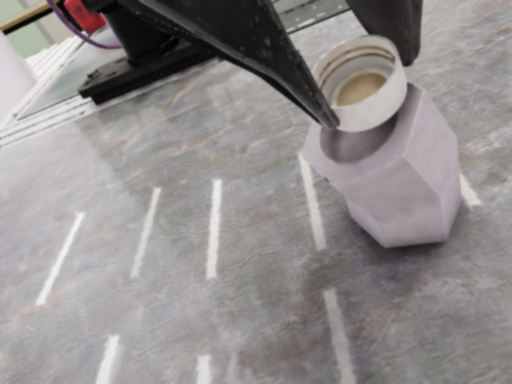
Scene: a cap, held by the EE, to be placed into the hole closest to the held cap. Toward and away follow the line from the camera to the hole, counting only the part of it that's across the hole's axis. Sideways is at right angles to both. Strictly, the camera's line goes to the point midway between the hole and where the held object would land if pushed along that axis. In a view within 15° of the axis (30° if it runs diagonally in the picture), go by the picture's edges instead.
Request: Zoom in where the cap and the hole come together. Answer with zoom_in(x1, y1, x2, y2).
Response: zoom_in(290, 0, 490, 200)
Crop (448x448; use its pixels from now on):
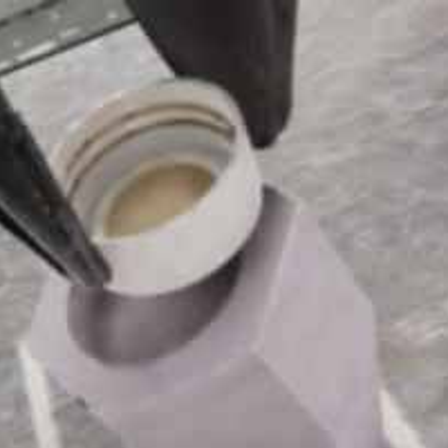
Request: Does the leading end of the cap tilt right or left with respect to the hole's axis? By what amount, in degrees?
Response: Left, 9°
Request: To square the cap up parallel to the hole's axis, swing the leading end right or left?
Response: Right
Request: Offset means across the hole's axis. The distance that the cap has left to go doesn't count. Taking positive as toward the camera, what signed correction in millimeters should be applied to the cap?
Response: +3.0 mm
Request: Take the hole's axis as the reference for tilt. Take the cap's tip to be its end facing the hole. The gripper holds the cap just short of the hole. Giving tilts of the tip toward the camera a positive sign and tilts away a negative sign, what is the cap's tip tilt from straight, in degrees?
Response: -5°
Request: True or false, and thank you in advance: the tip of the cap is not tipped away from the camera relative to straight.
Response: False
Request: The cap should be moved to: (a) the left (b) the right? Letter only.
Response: a
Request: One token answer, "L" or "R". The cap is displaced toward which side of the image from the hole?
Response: R
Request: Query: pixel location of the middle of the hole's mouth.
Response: [148, 279]
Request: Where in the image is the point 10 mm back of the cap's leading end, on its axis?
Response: [145, 177]
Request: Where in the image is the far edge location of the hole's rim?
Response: [107, 231]
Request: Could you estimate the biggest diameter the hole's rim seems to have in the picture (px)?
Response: 201 px
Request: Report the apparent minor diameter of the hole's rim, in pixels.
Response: 137 px
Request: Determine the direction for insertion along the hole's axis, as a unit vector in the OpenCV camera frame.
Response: [0.65, 0.40, 0.64]
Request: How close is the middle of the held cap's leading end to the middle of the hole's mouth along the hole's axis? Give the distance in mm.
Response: 4.4 mm
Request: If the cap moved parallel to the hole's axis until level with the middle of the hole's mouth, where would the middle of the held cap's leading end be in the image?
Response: [178, 234]
